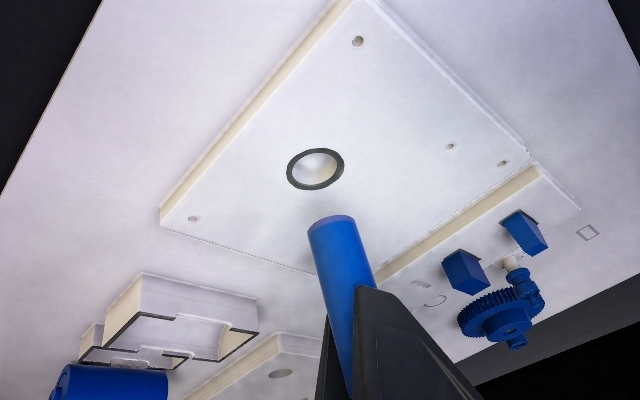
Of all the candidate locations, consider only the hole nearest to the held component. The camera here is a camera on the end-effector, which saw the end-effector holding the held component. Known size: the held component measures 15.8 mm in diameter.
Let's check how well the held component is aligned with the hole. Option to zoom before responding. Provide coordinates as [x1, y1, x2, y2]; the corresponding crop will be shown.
[210, 80, 440, 310]
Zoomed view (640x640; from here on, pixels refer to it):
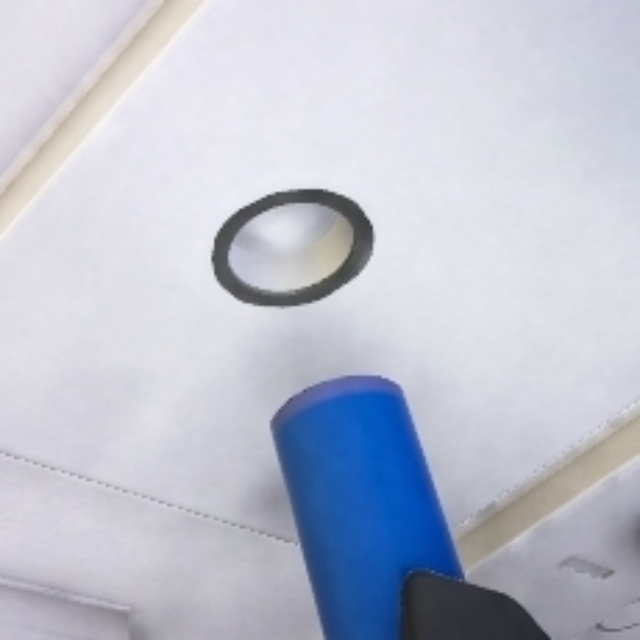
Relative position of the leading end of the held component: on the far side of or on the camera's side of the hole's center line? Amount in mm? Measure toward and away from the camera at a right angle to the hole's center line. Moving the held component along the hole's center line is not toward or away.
camera's side, 3.8 mm
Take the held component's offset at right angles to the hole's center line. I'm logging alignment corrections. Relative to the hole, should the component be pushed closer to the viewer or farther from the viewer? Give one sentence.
It should be pushed farther from the viewer.
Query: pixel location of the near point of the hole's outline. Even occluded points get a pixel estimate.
(279, 205)
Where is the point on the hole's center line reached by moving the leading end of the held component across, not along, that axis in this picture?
(340, 428)
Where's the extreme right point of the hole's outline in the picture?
(354, 234)
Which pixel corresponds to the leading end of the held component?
(336, 409)
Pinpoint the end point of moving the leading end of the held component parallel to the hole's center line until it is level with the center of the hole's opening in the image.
(288, 231)
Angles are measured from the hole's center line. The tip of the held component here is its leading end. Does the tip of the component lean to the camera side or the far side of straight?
It leans to the camera side, by 9°.
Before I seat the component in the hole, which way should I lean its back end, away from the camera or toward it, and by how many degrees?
Toward the camera, by 9 degrees.
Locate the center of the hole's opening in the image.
(292, 251)
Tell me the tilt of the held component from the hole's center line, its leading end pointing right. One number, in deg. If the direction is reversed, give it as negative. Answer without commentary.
-1
